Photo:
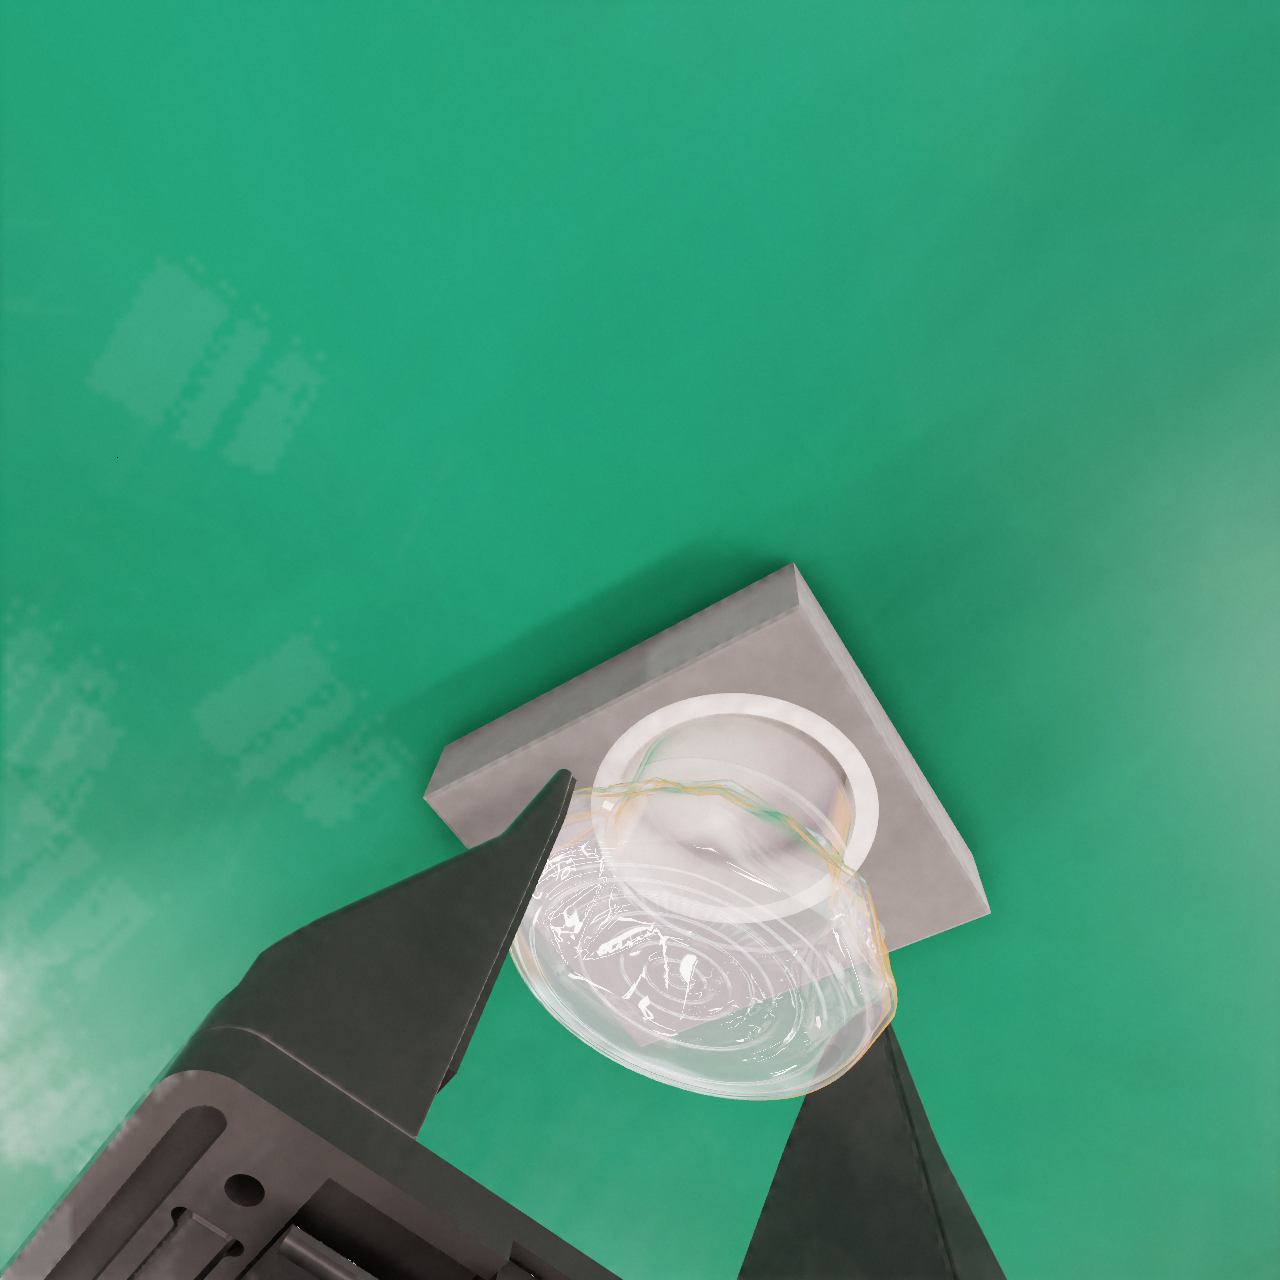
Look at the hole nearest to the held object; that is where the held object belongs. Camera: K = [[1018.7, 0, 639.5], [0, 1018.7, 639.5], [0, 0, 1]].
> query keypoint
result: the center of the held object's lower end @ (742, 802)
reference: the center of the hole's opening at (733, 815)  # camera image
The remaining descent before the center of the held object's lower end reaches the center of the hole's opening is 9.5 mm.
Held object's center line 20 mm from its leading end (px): (713, 880)
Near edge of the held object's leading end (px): (737, 716)
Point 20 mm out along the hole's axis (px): (733, 883)
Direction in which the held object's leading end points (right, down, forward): [0.32, -0.56, 0.77]
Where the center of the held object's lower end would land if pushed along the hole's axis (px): (741, 773)
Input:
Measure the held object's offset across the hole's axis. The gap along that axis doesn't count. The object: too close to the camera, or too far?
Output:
Too close
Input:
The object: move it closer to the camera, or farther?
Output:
Farther
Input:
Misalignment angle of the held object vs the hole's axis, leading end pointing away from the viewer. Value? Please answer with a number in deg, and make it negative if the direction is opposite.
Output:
-7
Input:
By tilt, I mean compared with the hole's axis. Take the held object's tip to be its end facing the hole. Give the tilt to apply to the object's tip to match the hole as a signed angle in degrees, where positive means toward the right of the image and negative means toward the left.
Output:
-15°
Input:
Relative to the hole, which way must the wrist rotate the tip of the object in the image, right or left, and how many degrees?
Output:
Left, 15 degrees
